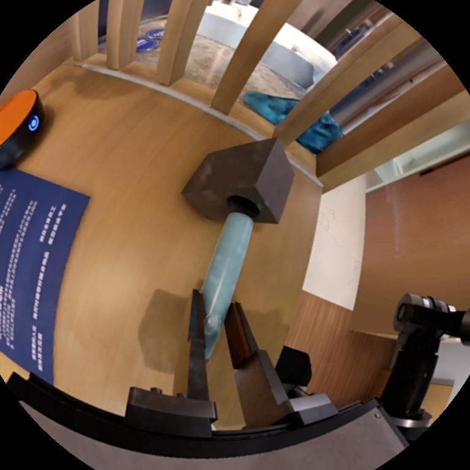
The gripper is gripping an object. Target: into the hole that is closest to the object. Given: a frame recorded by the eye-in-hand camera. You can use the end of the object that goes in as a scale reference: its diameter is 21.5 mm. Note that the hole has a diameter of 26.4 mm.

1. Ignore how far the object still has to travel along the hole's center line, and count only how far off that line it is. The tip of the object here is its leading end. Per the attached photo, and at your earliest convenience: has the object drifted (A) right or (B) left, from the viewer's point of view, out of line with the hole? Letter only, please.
A
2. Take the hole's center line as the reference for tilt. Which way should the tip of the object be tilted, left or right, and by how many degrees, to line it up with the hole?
Right, 6.3 degrees
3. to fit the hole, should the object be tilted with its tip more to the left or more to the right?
right
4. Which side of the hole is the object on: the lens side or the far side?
the far side
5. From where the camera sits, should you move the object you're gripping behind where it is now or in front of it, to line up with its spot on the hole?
In front
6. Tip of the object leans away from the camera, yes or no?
No
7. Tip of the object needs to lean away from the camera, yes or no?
Yes
